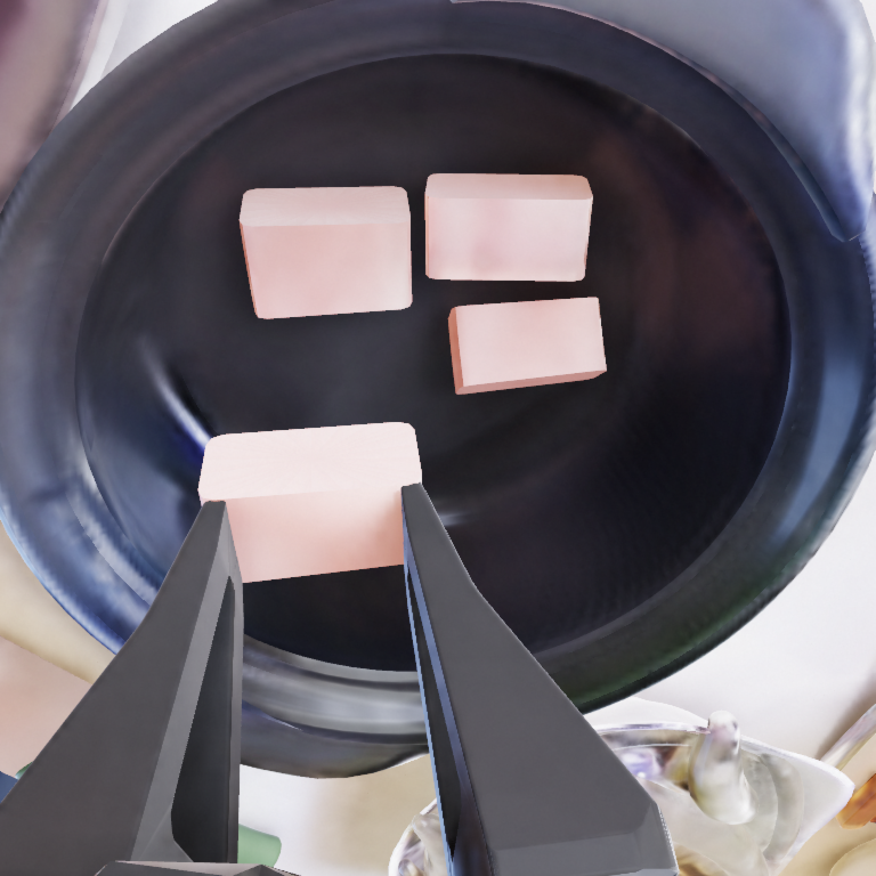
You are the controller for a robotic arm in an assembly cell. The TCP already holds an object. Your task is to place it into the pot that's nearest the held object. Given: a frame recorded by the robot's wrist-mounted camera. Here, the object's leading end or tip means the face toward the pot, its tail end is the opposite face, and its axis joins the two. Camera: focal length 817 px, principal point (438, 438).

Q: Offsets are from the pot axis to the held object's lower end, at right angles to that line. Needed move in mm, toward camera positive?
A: -4 mm
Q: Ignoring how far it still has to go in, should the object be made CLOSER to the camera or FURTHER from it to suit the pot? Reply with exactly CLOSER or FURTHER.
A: FURTHER
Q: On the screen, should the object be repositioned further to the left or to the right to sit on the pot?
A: It should be repositioned further to the right.
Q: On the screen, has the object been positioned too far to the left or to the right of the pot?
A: It has been positioned too far to the left.
